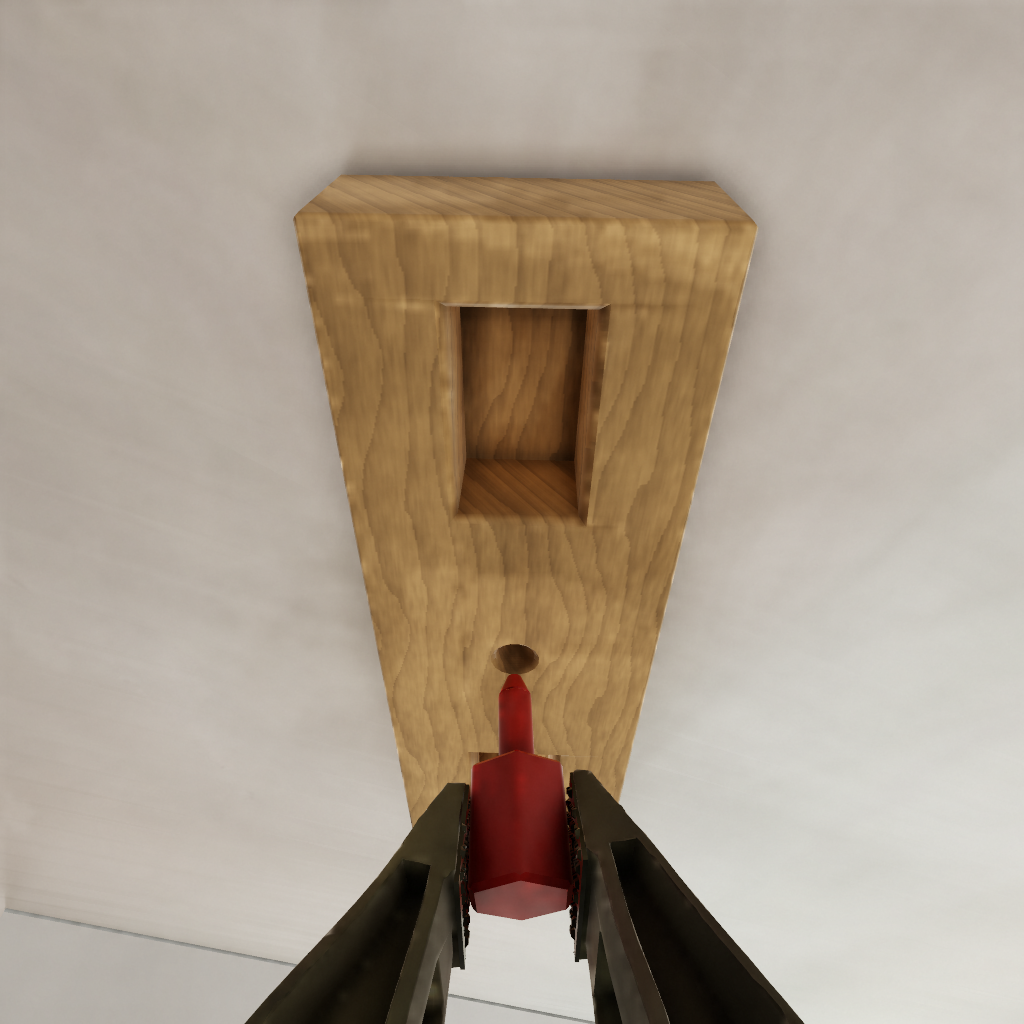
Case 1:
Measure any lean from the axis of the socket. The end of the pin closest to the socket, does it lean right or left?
It leans left.
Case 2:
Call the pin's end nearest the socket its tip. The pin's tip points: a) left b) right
a
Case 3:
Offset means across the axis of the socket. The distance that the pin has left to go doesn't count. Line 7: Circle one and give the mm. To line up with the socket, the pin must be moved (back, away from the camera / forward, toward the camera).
Back, away from the camera, 3 mm
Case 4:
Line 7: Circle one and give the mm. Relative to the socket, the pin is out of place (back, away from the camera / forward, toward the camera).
Forward, toward the camera, 3 mm
